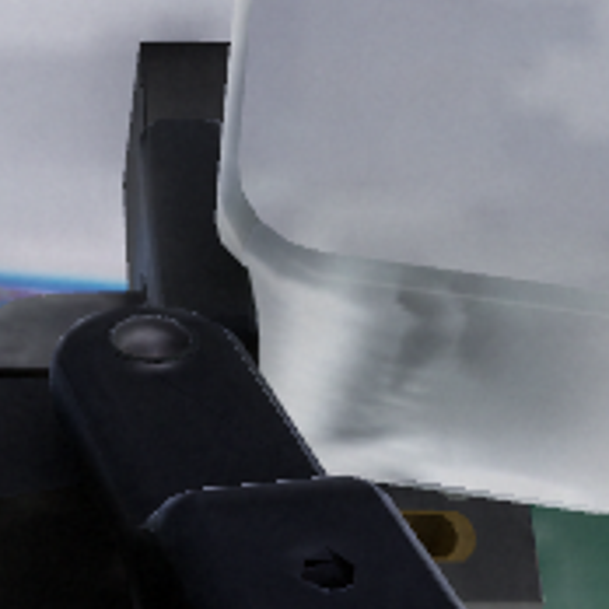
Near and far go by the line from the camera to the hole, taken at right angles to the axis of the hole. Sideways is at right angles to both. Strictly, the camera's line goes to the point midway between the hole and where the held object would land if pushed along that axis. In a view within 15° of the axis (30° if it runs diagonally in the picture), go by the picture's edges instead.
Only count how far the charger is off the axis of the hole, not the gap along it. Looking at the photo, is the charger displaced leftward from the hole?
Yes
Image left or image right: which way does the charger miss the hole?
Image left
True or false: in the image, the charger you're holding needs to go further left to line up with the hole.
False
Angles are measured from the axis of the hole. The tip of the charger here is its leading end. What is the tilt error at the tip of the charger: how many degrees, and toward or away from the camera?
6° away from the camera
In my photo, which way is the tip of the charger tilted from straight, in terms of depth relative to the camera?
Away from the camera
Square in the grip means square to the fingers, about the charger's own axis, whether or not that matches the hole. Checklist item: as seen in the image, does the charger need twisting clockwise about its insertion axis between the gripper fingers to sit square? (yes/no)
No
